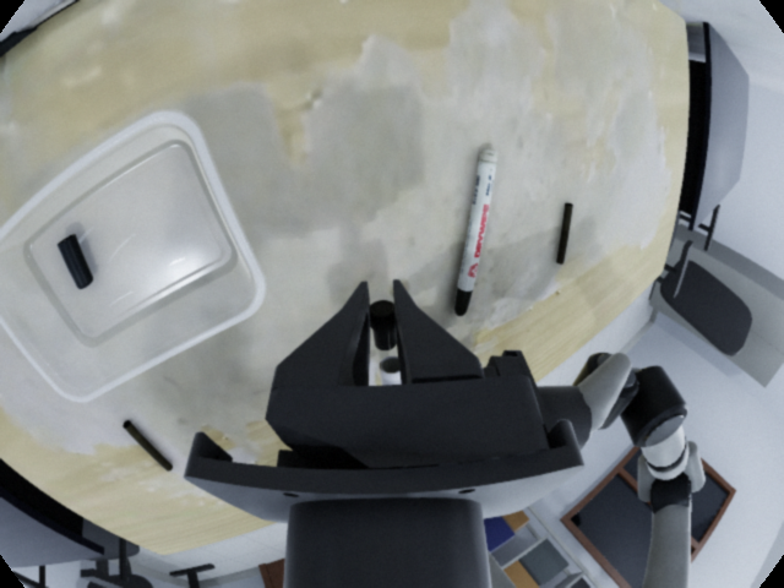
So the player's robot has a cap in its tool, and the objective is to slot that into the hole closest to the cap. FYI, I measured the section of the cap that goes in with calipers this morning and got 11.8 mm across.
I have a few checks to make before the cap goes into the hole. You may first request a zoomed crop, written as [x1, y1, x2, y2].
[320, 280, 450, 410]
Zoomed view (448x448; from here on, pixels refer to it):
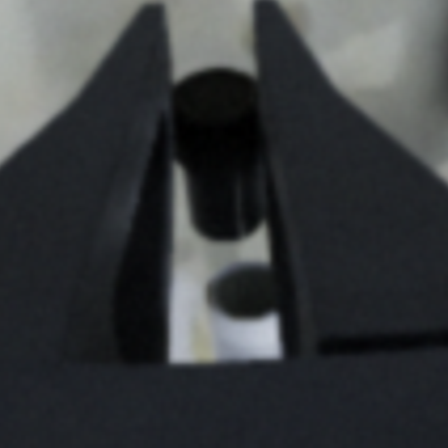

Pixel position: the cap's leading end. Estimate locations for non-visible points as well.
(228, 216)

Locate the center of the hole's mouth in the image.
(248, 290)

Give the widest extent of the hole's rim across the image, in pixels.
75 px

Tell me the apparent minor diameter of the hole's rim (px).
53 px

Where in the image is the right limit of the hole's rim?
(286, 286)

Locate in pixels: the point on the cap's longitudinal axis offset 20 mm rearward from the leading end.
(217, 115)

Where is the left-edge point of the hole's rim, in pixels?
(211, 293)

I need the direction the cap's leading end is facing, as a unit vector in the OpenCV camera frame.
[0.06, 0.80, 0.59]

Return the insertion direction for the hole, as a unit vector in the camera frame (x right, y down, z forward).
[0.07, 0.84, 0.54]

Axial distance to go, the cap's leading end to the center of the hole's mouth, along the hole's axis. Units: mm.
16 mm

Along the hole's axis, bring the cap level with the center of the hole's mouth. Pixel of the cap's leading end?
(236, 291)

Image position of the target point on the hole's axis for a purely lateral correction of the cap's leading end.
(241, 214)

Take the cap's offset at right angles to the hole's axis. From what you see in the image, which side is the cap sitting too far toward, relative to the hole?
The left

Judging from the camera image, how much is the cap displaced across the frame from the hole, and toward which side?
2 mm toward the left

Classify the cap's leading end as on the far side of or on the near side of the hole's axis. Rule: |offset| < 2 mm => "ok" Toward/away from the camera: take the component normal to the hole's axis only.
ok
